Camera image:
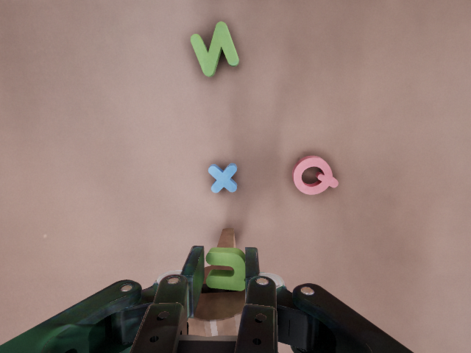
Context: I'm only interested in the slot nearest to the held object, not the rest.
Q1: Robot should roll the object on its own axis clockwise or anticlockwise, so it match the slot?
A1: anticlockwise

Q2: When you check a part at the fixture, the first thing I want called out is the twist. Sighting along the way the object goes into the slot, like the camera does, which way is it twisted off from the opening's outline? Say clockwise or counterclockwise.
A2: clockwise

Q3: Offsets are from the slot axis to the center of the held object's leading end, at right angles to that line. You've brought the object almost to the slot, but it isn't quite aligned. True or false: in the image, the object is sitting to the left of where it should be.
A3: False

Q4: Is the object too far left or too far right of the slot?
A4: right

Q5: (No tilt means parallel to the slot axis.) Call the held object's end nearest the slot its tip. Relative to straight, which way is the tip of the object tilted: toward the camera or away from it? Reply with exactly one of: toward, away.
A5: toward

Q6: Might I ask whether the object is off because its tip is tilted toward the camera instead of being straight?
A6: Yes

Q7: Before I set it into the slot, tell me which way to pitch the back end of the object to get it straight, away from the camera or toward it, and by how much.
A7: Toward the camera by 8°

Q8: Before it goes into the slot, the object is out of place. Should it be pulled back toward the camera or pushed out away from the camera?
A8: Pushed out

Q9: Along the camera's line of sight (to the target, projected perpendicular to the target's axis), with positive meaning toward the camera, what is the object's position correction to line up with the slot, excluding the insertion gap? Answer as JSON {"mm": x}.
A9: {"mm": -8.3}

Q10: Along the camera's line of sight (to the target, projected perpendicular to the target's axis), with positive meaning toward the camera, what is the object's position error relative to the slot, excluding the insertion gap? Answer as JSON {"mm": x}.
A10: {"mm": 8.3}

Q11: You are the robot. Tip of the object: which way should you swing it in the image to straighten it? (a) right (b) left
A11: a

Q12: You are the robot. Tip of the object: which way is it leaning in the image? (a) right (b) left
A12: b

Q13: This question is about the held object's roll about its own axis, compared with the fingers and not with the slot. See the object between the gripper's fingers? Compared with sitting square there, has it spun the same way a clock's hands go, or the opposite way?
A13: It has spun the same way as a clock's hands, by 7°.
